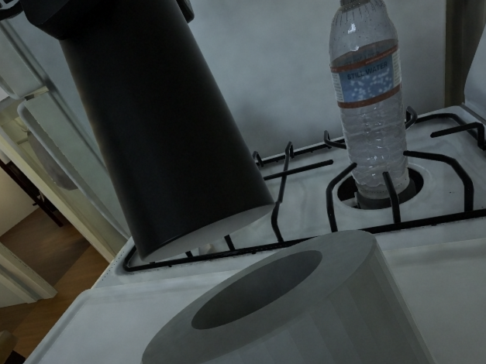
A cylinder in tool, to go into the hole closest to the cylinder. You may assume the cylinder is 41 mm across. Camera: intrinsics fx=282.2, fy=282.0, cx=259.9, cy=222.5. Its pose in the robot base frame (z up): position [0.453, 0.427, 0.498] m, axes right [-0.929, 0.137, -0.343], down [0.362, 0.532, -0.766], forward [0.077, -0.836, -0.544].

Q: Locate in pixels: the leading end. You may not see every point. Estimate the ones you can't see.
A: (213, 235)
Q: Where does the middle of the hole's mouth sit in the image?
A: (256, 284)
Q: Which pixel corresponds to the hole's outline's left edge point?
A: (191, 321)
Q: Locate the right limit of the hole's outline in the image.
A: (317, 250)
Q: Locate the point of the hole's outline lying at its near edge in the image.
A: (269, 303)
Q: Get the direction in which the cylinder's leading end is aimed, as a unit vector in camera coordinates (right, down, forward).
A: [0.41, 0.91, -0.10]
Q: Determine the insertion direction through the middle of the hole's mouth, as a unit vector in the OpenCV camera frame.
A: [0.46, 0.89, 0.05]
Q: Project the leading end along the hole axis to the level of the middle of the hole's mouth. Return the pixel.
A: (242, 291)
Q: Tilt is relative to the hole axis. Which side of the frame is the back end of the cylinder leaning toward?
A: Right
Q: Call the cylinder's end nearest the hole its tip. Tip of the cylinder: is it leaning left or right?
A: Left.
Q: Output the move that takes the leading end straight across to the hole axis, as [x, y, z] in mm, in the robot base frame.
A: [-4.7, 0.2, 0.7]
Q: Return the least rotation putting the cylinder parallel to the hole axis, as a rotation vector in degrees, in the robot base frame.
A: [-9, 2, 2]
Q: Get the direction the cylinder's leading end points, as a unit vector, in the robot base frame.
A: [-0.06, 0.62, -0.78]
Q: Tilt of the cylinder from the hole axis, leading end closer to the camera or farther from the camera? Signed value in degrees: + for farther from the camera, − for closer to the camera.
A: -8
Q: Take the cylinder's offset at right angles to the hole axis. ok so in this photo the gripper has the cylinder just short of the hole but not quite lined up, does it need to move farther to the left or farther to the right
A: farther to the right
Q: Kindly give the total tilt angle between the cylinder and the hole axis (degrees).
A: 9
